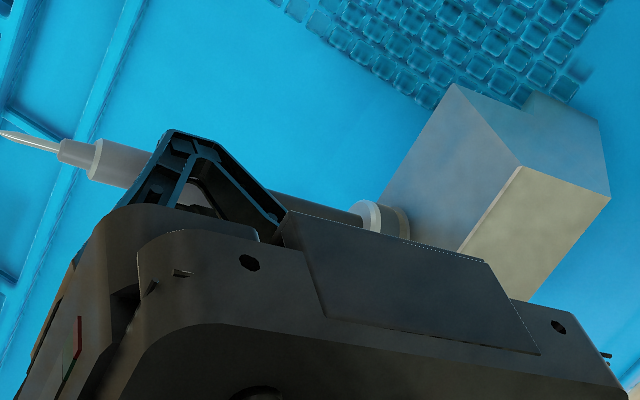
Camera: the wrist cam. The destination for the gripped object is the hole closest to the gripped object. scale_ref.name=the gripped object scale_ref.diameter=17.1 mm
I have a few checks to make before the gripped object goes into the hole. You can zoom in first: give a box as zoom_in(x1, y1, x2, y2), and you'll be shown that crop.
zoom_in(310, 150, 470, 310)
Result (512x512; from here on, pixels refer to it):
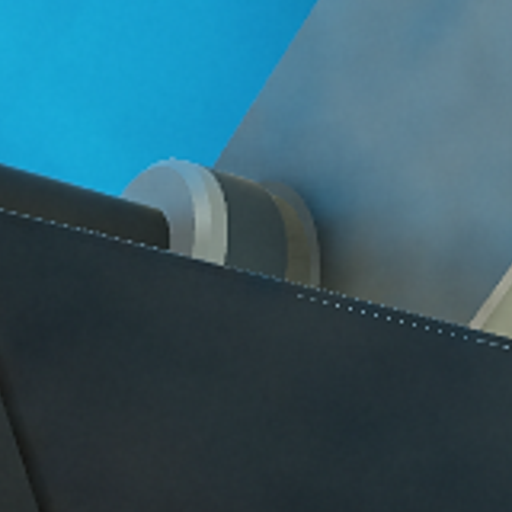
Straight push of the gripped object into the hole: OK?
No. Move the gripped object 1.3 mm toward the bottom of the picture. Then slide it straight in.
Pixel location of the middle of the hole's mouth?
(243, 301)
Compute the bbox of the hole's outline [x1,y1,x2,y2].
[180, 194, 310, 409]
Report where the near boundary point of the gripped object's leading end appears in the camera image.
(287, 296)
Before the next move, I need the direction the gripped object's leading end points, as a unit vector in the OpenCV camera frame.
[0.86, 0.25, 0.45]
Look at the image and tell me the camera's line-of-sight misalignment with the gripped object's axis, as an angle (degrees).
58 degrees
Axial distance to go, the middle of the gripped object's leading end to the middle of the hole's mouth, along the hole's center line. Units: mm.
1.4 mm
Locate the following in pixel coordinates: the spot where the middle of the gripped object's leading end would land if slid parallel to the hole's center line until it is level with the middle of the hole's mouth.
(246, 285)
